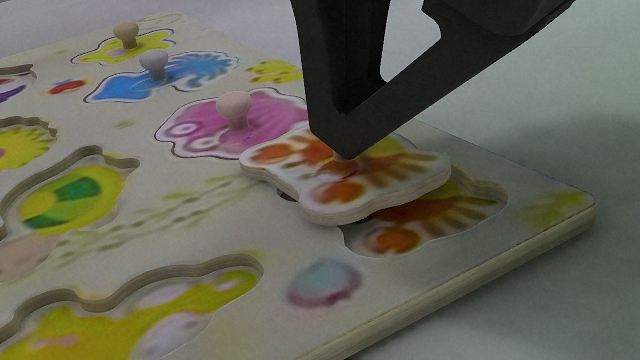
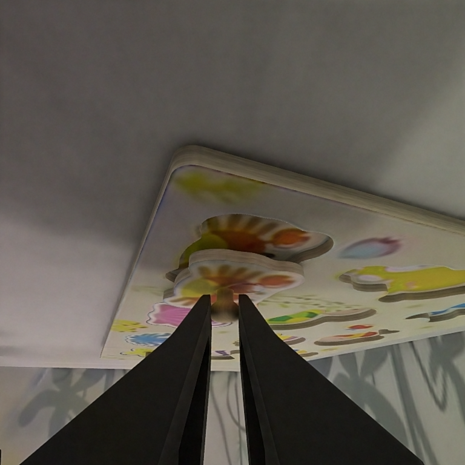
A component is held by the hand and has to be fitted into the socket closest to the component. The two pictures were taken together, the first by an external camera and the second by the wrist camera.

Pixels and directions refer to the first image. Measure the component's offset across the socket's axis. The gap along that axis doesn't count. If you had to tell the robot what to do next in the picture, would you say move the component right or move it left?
I'd say move it right.
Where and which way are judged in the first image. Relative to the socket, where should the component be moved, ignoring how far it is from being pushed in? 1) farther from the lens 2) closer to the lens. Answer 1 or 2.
2
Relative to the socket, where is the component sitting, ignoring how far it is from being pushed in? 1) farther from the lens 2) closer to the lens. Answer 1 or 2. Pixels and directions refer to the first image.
1
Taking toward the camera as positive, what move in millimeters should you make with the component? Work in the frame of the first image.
14.9 mm
